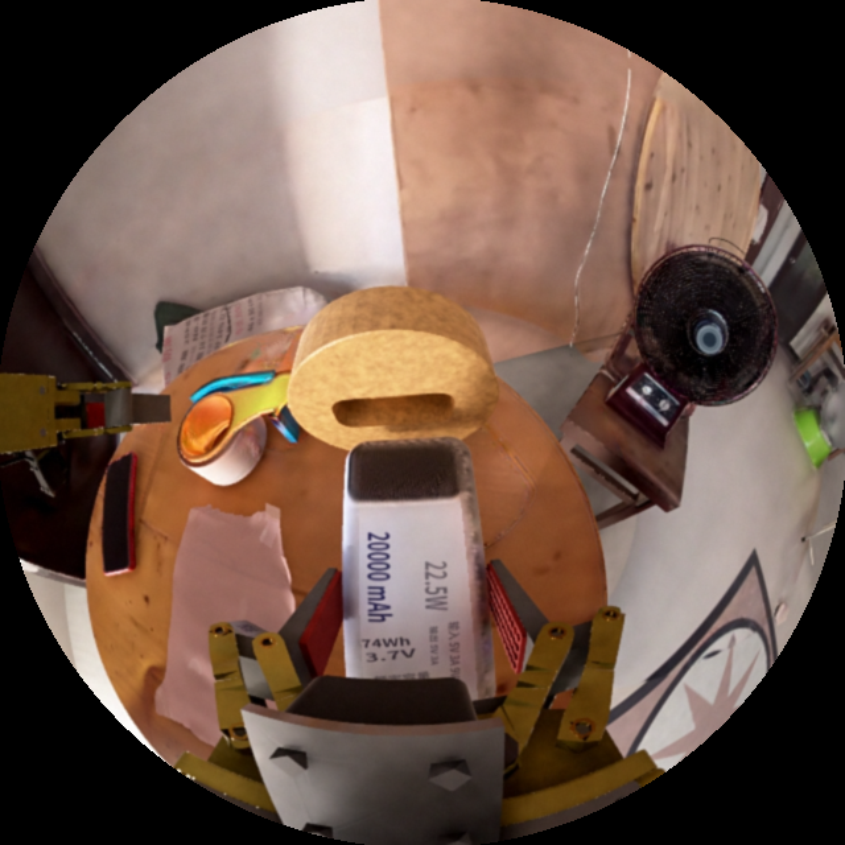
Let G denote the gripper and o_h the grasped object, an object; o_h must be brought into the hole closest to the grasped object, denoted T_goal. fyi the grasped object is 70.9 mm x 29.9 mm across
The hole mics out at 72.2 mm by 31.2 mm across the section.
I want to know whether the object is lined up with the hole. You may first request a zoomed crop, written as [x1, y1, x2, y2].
[230, 290, 660, 720]
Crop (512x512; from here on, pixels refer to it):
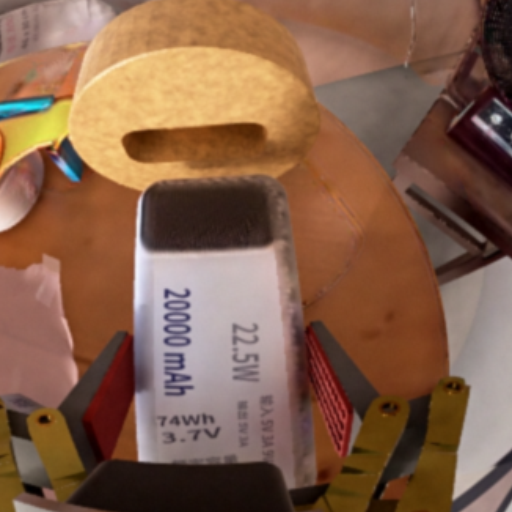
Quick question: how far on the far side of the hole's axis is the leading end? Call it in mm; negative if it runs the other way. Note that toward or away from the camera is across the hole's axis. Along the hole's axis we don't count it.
10
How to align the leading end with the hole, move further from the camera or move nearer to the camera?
Nearer
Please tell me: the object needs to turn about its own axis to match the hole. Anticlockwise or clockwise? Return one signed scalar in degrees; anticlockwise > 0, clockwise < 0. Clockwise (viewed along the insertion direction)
0
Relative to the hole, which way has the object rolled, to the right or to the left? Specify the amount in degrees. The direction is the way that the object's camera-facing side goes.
0°
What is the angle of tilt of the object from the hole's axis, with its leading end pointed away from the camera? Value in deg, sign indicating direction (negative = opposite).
1
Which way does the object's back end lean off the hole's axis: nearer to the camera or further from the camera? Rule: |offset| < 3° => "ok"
ok
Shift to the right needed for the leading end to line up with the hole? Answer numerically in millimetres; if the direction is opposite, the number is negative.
-8
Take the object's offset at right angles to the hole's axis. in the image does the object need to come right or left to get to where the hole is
left
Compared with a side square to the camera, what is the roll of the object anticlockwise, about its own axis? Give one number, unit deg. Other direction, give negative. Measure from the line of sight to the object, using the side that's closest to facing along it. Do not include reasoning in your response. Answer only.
2
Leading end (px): (212, 184)
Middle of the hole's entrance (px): (194, 144)
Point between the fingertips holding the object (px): (220, 346)
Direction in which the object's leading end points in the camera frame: [-0.06, -0.85, 0.52]
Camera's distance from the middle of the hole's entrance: 17.4 cm
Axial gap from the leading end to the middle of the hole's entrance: 18 mm
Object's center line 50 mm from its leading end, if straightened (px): (218, 285)
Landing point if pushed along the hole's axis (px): (210, 154)
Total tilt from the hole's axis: 1°
